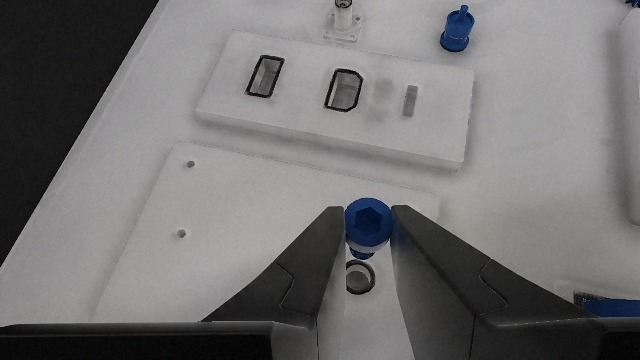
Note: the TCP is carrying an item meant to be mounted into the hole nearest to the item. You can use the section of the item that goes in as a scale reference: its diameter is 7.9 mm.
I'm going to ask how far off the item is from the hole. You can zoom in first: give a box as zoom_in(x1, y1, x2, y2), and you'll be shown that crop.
zoom_in(280, 180, 420, 320)
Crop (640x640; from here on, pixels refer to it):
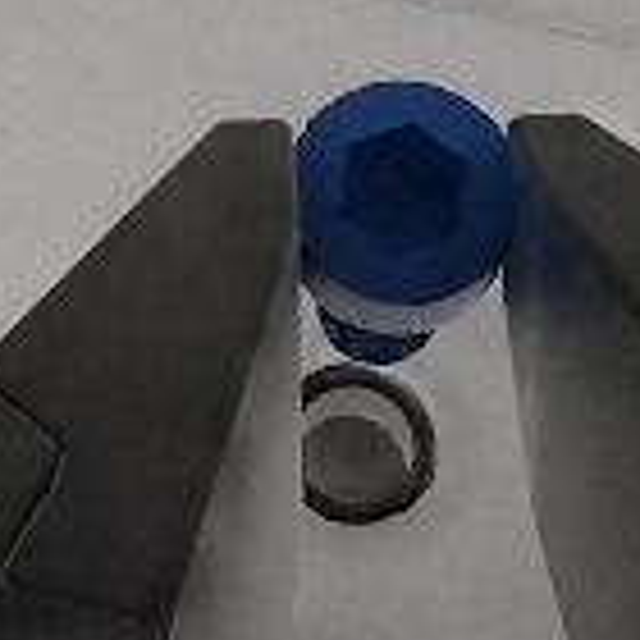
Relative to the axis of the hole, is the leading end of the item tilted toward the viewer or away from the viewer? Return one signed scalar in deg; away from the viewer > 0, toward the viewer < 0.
5.8
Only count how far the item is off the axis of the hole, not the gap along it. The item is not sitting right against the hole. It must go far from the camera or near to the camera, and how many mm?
Near to the camera, by 2 mm.
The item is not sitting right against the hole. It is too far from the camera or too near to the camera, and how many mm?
Too far from the camera, by 2 mm.
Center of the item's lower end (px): (377, 306)
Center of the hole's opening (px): (353, 443)
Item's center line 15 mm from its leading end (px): (390, 249)
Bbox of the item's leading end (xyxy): [317, 247, 438, 366]
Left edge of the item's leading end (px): (316, 295)
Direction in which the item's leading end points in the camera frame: [0.04, 0.37, 0.93]
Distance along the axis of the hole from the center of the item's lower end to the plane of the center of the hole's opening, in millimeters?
Can't tell exactly from nearly end-on: roughly 25 to 42 mm. A side view would settle it.
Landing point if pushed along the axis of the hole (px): (359, 422)
